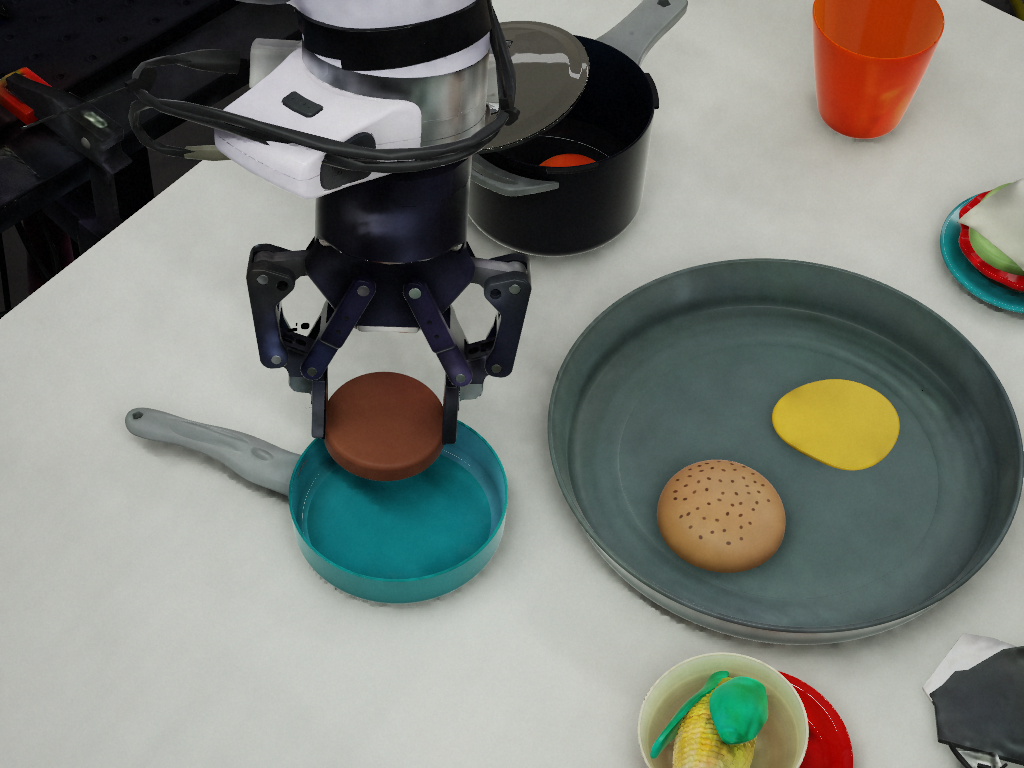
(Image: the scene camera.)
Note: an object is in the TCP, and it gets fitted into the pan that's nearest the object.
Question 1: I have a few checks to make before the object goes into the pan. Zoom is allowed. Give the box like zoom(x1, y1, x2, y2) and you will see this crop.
zoom(230, 230, 680, 680)
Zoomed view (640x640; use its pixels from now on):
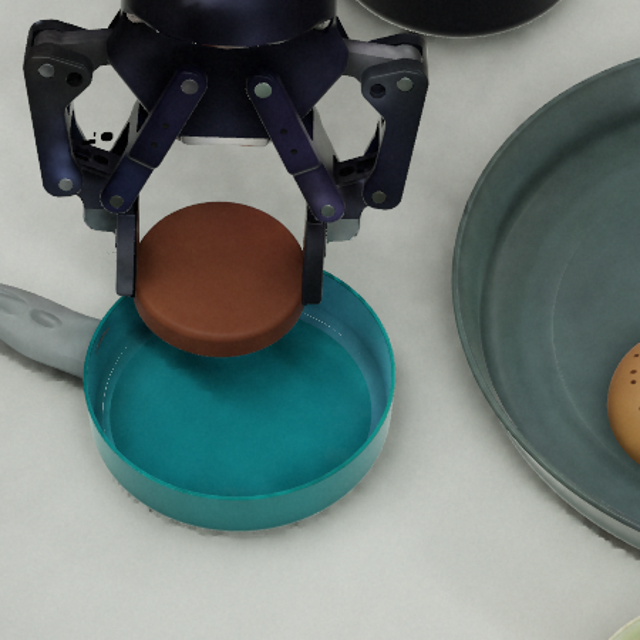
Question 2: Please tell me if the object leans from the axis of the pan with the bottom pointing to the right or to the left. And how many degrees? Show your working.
Bottom at x=220, y=289
10 mm back along its center line: x=220, y=272
If it were straight, that would be at x=220, y=272
The difference has a component of 0.6 px to the right
At about 2.74 px/mm, that's 0.6 / 2.74 = 0.2 mm
Its top leans asin(0.2 / 10) = 1° that way, so its bottom points to the left
Answer: left, 1°
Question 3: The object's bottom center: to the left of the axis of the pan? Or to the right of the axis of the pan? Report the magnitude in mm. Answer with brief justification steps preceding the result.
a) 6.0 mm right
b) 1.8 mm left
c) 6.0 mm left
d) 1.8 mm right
Bottom at x=220, y=289, pan at x=239, y=371
Gap along the axis ≈ 8.1 mm
Pushed straight in, it lands at x=221, y=303
Its miss has a component of 16.4 px to the left
Scale that way ≈ 2.73 px/mm
Offset = 16.4 / 2.73 = 6.0 mm
Answer: c
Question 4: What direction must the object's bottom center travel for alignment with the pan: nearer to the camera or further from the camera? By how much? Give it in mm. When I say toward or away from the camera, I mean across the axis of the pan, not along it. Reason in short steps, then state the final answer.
Bottom at x=220, y=289, pan at x=239, y=371
Gap along the axis ≈ 8.1 mm
Pushed straight in, it lands at x=221, y=303
Its miss has a component of 68.8 px further from the camera
Scale that way ≈ 2.16 px/mm
Offset = 68.8 / 2.16 = 31.9 mm
Answer: nearer, 31.9 mm
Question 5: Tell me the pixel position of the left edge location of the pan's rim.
x=86, y=376
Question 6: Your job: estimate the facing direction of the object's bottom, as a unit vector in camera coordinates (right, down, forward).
[-0.05, 0.64, 0.77]
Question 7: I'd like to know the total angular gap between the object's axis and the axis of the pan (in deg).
1°
